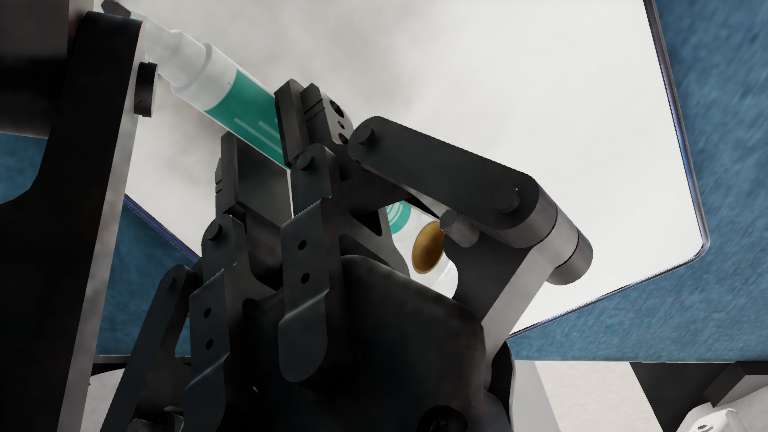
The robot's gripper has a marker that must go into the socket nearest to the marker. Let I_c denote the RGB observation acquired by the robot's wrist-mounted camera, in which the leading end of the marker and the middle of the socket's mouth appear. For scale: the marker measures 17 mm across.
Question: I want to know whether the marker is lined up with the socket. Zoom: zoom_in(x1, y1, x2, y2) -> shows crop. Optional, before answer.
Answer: zoom_in(330, 180, 480, 330)
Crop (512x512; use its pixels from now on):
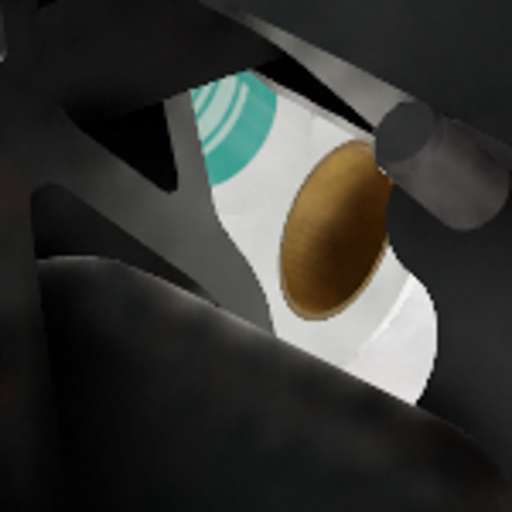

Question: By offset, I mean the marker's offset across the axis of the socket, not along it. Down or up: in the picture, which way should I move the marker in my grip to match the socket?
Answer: down

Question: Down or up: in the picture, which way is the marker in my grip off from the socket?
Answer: up

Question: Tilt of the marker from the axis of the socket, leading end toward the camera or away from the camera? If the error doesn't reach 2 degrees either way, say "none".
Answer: Away

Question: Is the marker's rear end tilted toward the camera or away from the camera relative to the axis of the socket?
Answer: Toward

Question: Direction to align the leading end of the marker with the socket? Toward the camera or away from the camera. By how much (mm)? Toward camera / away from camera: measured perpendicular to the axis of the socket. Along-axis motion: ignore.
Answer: Toward, 5 mm

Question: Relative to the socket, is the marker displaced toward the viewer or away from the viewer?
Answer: Away from the viewer
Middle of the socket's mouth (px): (336, 229)
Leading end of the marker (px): (251, 147)
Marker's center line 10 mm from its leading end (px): (200, 110)
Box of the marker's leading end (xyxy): [189, 80, 315, 217]
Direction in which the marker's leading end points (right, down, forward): [0.58, 0.42, 0.70]
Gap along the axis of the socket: 11 mm
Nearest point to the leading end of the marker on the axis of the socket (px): (257, 198)
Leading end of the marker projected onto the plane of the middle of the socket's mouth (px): (329, 178)
